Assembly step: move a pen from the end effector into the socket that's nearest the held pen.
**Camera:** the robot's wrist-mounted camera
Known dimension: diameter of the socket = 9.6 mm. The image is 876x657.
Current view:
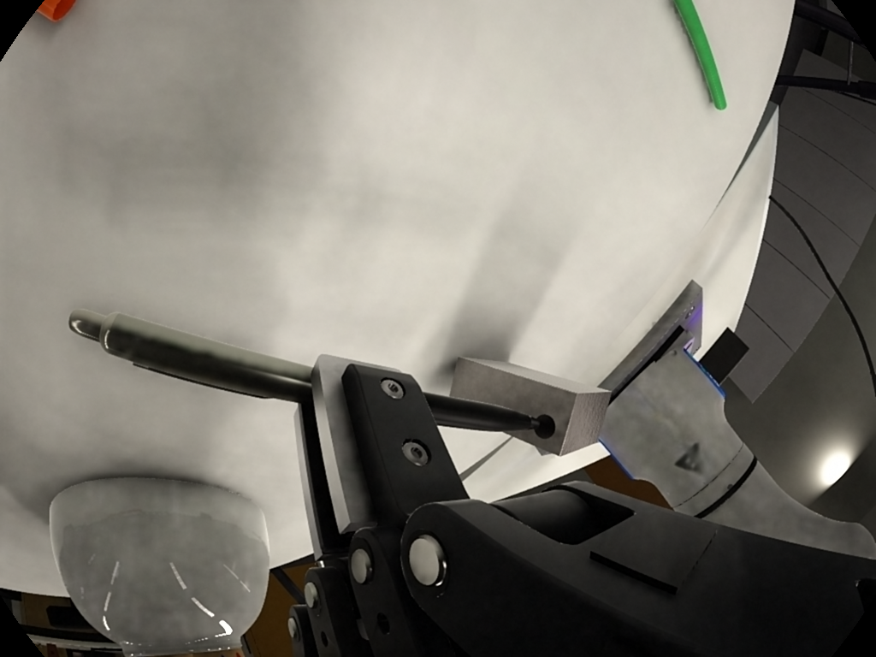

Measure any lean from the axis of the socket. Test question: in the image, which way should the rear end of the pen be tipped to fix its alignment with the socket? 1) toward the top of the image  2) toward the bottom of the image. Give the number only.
2
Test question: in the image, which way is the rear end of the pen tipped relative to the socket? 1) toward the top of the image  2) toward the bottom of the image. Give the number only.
1
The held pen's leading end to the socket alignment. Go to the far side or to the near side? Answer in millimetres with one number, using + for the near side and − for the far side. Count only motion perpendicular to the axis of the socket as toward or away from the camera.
-3.2
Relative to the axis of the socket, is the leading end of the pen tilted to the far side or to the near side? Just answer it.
Near side
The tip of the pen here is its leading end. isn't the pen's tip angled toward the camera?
yes
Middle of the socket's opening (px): (544, 426)
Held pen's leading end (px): (536, 423)
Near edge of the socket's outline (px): (555, 424)
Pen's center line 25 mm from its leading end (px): (485, 417)
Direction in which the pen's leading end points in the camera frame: [0.80, 0.26, 0.54]
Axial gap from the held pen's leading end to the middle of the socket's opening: 11.4 mm
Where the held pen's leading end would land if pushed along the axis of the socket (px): (551, 421)
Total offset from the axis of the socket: 3.6 mm
